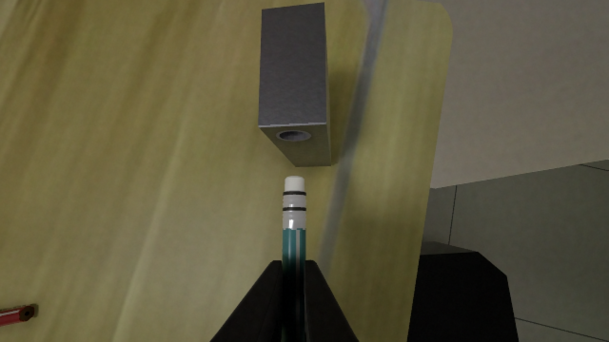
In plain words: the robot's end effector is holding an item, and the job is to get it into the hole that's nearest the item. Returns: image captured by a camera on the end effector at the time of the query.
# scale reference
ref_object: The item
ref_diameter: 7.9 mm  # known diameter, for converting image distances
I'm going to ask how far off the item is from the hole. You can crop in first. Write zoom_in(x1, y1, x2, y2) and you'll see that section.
zoom_in(220, 90, 400, 270)
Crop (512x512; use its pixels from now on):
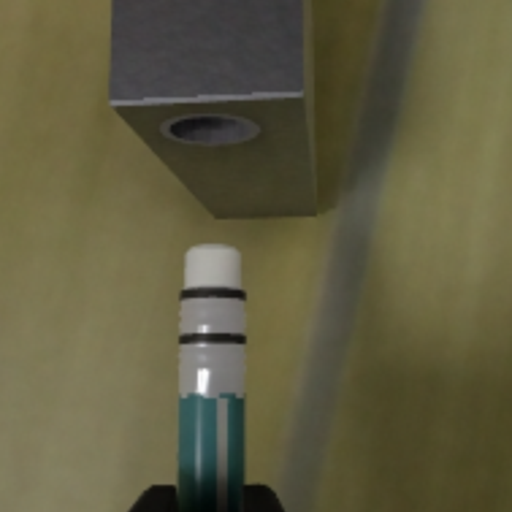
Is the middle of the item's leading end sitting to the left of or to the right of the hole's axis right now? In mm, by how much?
0.5 mm right
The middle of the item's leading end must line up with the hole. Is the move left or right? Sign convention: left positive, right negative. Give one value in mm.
0.5
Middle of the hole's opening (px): (209, 130)
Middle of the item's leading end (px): (213, 248)
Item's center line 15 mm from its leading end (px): (212, 375)
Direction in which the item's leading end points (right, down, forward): [0.00, -0.97, 0.23]
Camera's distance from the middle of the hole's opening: 8.4 cm
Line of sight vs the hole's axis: 72°
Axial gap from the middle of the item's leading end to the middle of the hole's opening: 14.9 mm
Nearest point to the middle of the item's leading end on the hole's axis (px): (209, 248)
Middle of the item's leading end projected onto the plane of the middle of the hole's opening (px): (213, 130)
